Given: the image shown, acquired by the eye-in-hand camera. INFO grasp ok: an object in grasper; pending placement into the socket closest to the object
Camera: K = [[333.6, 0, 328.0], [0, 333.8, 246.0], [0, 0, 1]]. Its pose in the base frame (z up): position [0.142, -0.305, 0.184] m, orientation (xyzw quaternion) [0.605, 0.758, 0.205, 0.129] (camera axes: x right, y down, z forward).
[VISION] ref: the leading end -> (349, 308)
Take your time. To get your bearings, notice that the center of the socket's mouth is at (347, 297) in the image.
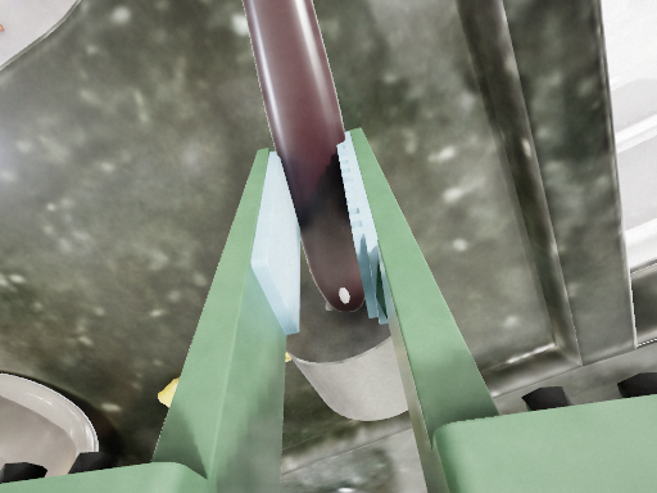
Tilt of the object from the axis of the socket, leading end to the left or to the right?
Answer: left
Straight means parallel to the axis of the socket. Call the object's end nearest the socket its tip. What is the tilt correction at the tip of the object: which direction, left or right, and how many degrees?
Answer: Right, 13°
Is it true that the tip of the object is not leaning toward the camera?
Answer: Yes
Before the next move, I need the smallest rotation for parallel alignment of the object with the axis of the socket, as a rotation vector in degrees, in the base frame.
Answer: [2, -2, 14]
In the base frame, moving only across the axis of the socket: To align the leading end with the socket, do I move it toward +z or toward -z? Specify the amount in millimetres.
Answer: 9.2 mm -z
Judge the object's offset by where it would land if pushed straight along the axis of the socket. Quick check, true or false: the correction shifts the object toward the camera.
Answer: False
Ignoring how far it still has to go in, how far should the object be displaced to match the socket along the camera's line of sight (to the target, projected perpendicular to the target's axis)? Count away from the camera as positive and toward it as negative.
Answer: +9.0 mm
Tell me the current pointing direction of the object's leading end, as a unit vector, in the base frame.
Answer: [0.90, 0.43, -0.04]
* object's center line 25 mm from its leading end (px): (335, 251)
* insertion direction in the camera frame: [0.44, 0.78, 0.44]
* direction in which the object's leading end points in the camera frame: [0.21, 0.84, 0.50]
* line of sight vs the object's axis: 49°
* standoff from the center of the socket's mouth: 1.7 mm
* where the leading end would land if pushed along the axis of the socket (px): (351, 312)
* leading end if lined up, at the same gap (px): (345, 294)
